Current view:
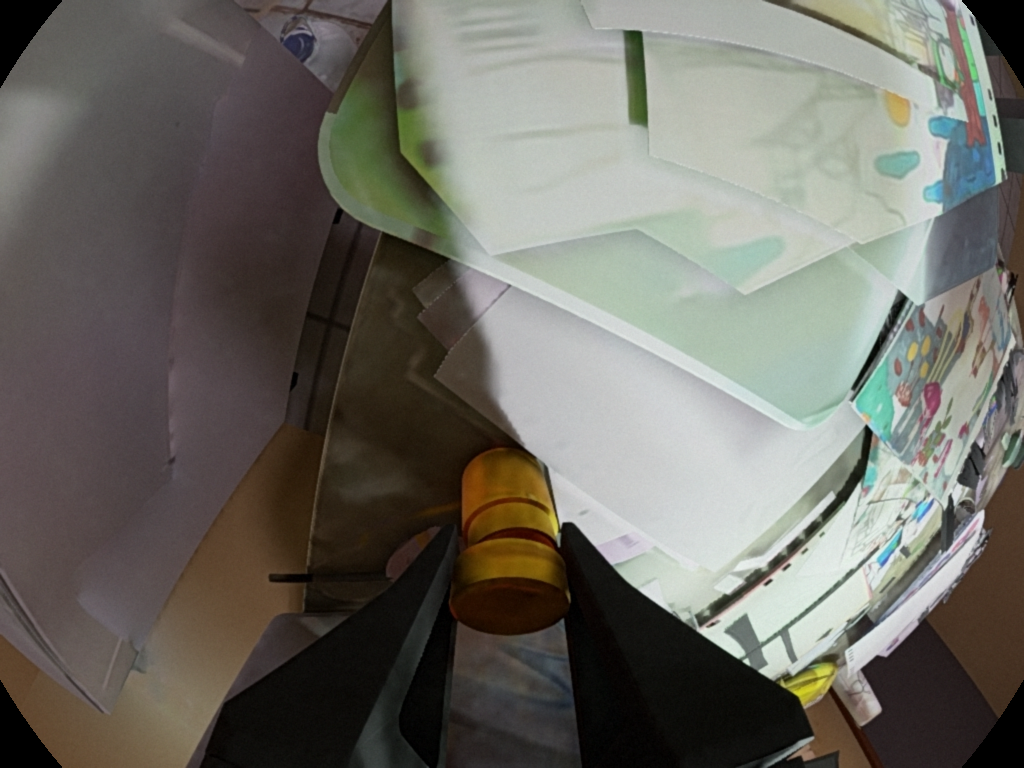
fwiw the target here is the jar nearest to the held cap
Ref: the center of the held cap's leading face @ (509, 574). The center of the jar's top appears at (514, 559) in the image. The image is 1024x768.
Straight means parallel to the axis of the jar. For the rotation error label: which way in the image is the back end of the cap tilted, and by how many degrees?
Left, 5.4°

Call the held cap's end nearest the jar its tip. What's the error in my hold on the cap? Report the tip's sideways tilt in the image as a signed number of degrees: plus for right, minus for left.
5.4°

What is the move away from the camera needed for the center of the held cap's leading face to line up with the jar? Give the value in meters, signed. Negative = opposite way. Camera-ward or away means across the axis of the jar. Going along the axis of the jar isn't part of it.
0.002

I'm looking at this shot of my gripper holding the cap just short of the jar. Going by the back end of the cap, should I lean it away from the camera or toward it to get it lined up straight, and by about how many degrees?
Toward the camera, 3.7°

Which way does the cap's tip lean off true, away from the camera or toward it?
Toward

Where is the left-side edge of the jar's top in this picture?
(468, 564)

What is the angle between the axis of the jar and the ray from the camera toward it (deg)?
48.4°

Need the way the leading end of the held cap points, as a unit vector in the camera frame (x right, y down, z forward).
[-0.01, -0.46, 0.89]

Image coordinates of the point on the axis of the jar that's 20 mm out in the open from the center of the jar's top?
(523, 620)

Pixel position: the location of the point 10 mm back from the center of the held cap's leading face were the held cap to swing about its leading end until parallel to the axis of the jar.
(513, 605)

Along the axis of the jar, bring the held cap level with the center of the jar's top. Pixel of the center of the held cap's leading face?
(506, 555)

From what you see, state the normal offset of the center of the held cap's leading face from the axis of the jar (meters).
0.003 m
